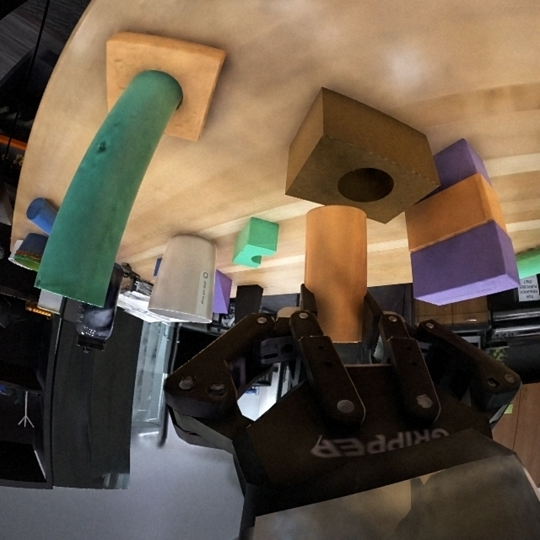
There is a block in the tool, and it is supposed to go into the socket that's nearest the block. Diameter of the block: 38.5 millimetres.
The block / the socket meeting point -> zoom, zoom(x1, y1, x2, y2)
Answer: zoom(140, 100, 450, 410)
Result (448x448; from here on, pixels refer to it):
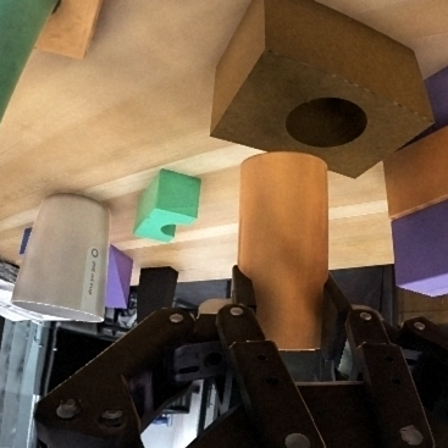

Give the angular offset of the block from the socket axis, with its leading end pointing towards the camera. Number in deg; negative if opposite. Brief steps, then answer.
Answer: If it were straight, the block would be seen about 59° from end-on
It's seen about 71° from end-on
Its back end leans 71 - 59 = 12° away from the camera, so its leading end points towards the camera
=> 12

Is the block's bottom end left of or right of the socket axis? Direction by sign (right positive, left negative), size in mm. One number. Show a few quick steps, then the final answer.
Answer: Leading end at [283, 166], socket at [326, 124]
Gap along the axis ≈ 25.2 mm
Pushed straight in, it lands at [282, 120]
Its miss has a component of 43.3 px left
Scale that way ≈ 2.12 px/mm
Offset = 43.3 / 2.12 = 20.4 mm
=> -20.4

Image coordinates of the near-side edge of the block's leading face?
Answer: [280, 150]

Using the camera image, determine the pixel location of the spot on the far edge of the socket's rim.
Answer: [326, 147]

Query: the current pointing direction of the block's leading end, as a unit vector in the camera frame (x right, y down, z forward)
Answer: [0.06, -0.99, 0.13]

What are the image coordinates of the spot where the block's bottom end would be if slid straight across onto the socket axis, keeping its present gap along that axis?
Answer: [330, 170]

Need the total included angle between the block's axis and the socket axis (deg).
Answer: 12°
